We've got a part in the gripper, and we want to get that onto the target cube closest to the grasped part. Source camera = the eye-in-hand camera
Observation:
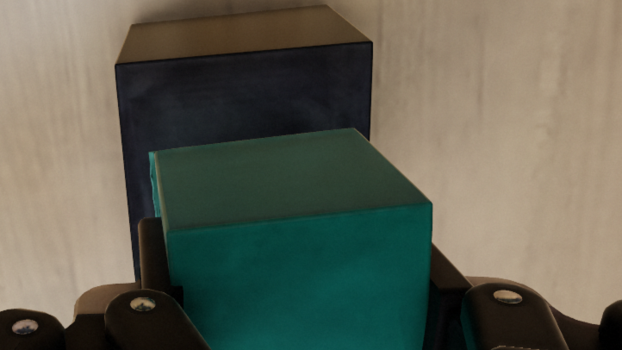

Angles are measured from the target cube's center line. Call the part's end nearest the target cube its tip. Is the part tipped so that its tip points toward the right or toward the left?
Its tip points toward the left.
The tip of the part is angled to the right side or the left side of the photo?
It is angled to the left side.
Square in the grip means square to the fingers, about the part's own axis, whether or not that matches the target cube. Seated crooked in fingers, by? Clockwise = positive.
-5°
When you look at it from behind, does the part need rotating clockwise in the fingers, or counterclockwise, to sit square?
clockwise
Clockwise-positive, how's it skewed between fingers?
-5°
